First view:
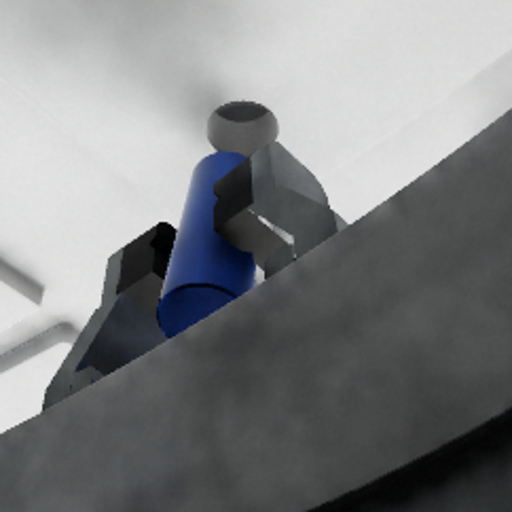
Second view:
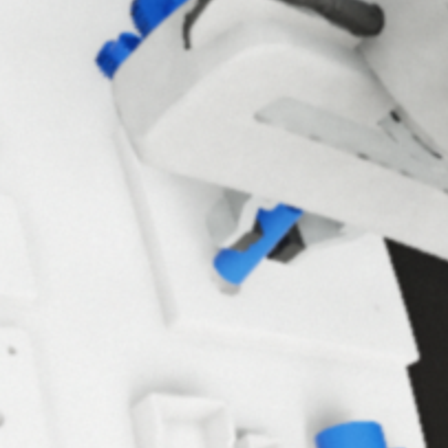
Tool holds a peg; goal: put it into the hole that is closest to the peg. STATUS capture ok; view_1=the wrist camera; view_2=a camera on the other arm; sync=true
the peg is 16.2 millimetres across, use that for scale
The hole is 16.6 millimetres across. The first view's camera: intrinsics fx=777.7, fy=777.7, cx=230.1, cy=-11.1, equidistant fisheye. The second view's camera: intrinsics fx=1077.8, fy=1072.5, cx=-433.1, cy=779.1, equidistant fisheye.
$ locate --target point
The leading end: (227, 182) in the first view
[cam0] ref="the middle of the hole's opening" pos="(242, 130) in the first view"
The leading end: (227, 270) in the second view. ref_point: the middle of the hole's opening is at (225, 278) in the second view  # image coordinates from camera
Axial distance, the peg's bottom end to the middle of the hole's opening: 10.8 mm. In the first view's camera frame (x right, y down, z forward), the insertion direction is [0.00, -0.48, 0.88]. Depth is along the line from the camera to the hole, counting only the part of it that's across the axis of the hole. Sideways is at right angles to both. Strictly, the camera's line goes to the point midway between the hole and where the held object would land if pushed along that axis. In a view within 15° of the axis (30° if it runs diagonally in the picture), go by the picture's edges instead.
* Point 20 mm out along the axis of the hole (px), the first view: (243, 188)
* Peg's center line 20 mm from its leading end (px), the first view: (218, 230)
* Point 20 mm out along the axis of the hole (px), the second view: (249, 258)
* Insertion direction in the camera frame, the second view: [-0.02, 0.05, 1.00]
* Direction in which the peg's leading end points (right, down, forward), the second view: [-0.08, 0.27, 0.96]
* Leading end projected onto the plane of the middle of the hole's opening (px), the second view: (214, 281)
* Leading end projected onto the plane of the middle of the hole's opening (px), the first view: (227, 151)

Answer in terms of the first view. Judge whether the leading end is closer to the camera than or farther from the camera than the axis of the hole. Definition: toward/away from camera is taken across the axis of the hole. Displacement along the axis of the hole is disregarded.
Farther

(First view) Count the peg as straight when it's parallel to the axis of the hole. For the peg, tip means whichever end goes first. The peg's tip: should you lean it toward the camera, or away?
toward

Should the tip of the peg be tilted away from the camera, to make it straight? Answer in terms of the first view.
No

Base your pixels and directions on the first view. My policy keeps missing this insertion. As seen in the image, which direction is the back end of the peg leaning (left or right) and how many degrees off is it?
Left, 5 degrees

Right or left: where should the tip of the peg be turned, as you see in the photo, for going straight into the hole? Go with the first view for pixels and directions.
left

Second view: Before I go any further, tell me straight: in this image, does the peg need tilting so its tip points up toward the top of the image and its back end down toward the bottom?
Yes

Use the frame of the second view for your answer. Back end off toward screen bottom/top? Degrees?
Toward screen top, 7°
